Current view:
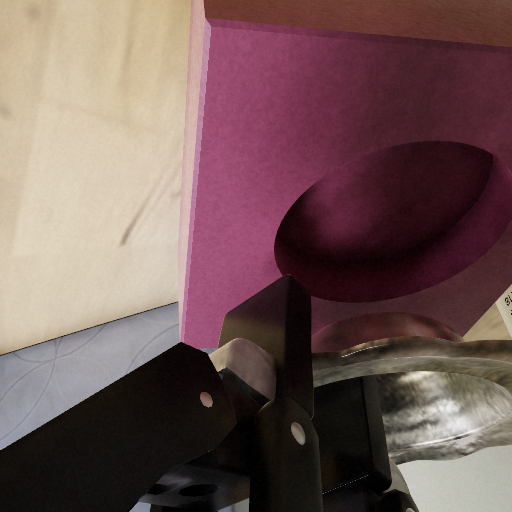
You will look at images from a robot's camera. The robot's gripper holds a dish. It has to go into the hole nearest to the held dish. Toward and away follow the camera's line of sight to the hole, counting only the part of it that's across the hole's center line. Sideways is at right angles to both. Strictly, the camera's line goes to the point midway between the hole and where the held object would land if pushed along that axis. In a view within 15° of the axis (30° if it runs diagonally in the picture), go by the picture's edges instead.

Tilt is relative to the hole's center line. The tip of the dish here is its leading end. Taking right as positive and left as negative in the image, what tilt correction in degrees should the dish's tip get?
-7°

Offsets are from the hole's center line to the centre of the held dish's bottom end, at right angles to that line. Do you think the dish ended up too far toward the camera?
No

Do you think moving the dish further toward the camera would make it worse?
No

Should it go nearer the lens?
Yes

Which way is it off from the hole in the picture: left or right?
Left
